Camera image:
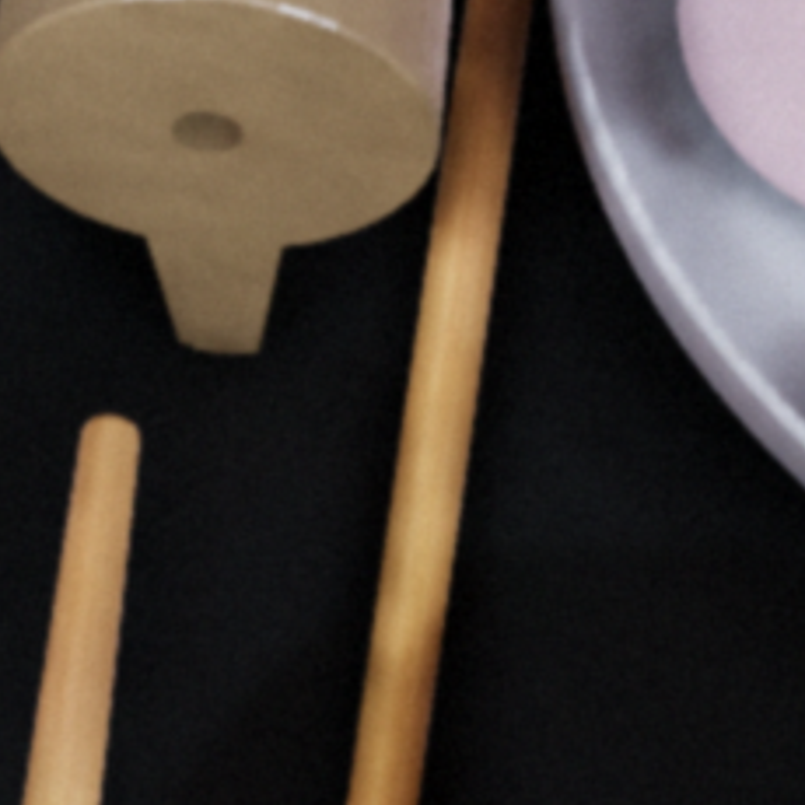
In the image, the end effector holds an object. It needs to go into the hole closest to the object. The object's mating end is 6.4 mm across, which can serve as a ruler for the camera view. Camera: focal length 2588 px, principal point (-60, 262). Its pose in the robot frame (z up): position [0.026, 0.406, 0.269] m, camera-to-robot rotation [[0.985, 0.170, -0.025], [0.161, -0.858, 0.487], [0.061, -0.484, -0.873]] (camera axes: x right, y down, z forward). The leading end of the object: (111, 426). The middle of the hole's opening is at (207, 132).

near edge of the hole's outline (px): (210, 112)
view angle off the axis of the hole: 57°
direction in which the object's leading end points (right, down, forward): [0.15, -0.79, 0.60]
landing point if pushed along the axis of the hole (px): (153, 137)
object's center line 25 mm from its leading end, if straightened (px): (76, 671)
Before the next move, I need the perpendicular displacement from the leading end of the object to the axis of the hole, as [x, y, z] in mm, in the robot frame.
[5.1, 0.0, 2.6]
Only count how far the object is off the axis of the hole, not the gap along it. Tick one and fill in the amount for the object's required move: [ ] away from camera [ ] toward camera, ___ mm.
Toward camera, 2.3 mm
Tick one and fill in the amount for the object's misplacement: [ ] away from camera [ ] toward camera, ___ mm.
Away from camera, 2.3 mm
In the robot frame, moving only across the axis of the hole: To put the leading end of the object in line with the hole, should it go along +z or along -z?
+z
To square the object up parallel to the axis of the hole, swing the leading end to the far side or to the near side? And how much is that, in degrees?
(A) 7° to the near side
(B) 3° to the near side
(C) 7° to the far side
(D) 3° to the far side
A
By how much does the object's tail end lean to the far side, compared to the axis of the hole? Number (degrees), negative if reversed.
-7
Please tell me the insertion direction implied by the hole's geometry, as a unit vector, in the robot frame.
[0.00, 1.00, 0.00]
